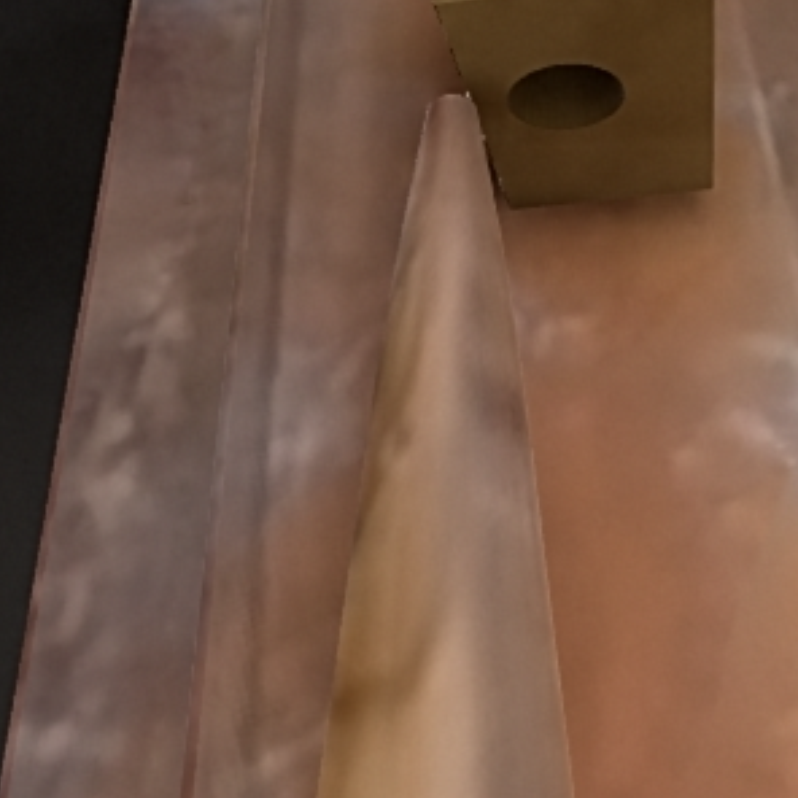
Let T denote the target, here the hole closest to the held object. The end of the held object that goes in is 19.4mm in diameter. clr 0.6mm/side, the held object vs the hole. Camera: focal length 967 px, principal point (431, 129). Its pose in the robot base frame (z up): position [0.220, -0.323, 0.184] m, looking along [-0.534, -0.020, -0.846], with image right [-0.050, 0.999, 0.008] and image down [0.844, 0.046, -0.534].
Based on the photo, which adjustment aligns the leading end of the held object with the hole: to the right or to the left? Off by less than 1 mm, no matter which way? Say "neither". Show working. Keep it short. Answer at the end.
Leading end at (452, 100), hole at (565, 98)
Gap along the axis ≈ 1.1 mm
Pushed straight in, it lands at (452, 95)
Its miss has a component of 113.1 px to the left
Scale that way ≈ 5.7 px/mm
Offset = 113.1 / 5.7 = 19.8 mm
Answer: Right
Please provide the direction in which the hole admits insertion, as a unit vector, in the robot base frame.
[-1.00, -0.04, 0.00]
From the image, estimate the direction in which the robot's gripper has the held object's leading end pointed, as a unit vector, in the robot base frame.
[-1.00, -0.03, 0.00]
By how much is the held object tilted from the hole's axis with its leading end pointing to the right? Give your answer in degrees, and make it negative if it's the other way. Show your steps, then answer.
Leading end at (452, 100)
50 mm back along its center line: (449, 380)
If it were straight, that would be at (453, 381)
The difference has a component of 4.2 px to the left
At about 6.77 px/mm, that's 4.2 / 6.77 = 0.6 mm
Its rear end leans asin(0.6 / 50) = 1° that way, so its leading end points to the right
Answer: +1
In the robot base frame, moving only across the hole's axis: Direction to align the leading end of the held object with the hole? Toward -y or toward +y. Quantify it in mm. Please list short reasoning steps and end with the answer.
Move to the right ≈ 19.8 mm, along [-0.04, 0.99, 0.10]
Move away from the viewer ≈ 2.7 mm, along [0.00, 0.10, -1.00]
y: 19.8 × 0.99 + 2.7 × 0.1 = 19.9 mm
Answer: +y, 19.9 mm
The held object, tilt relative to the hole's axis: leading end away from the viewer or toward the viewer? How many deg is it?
0°
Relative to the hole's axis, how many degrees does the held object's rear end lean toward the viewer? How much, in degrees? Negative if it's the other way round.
0
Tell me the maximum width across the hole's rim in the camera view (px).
118 px
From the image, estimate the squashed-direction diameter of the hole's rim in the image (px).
65 px
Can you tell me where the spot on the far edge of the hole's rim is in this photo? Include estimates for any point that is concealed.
(564, 129)
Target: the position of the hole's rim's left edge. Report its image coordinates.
(506, 101)
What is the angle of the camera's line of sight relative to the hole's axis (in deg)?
56°
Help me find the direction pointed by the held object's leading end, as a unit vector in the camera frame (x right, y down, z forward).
[0.02, -0.84, 0.54]
